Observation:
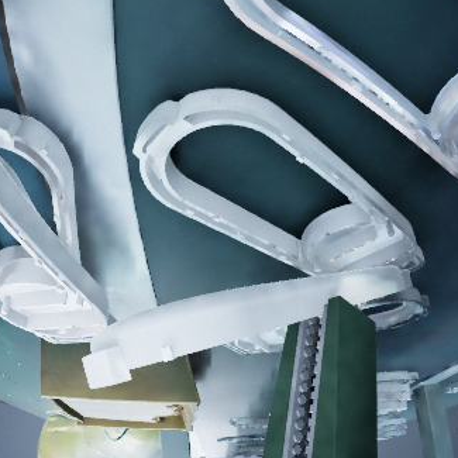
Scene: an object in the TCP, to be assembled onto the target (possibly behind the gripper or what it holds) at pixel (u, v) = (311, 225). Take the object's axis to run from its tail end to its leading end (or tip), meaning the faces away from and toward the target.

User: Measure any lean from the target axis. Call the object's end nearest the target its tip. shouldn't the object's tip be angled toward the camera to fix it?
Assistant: no
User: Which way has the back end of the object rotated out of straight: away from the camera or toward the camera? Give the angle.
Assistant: Away from the camera, 23°
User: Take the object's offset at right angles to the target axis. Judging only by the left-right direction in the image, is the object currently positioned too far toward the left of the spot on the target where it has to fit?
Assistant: Yes
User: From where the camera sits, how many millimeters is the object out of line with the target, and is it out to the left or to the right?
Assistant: 16.4 mm, to the left
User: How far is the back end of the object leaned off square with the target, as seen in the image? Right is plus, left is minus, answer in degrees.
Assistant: 10°
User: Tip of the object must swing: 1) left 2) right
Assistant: 2
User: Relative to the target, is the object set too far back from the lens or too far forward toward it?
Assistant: Too far forward toward the lens, 3.9 mm.
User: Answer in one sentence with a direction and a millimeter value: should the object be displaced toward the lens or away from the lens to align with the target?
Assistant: It should be displaced 3.9 mm away from the lens.
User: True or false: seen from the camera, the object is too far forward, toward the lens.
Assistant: True
